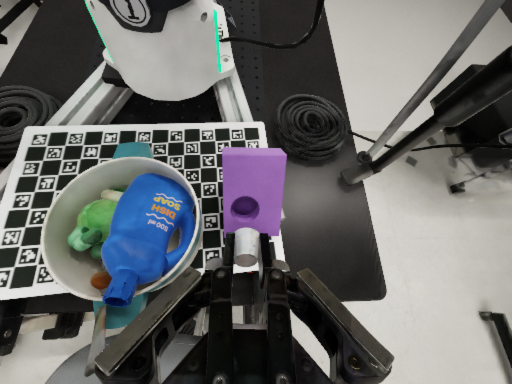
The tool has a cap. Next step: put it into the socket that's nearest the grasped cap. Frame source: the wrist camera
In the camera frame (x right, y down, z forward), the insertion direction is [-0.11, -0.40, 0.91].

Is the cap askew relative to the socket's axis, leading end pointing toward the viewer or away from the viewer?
Toward
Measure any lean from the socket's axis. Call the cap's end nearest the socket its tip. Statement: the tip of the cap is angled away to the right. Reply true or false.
true
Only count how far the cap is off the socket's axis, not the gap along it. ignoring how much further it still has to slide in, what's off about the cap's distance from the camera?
it's too far
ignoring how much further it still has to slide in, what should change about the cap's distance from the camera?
make it closer
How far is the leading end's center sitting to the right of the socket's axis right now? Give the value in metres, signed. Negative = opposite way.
-0.0019
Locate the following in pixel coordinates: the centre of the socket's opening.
[245, 209]
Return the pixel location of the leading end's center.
[246, 236]
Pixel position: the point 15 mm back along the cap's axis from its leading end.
[246, 251]
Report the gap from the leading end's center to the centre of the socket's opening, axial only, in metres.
0.0214
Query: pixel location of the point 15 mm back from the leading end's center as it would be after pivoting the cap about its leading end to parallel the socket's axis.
[247, 247]
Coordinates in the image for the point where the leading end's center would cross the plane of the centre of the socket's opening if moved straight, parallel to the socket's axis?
[244, 223]
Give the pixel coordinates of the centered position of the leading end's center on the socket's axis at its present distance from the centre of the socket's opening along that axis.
[246, 221]
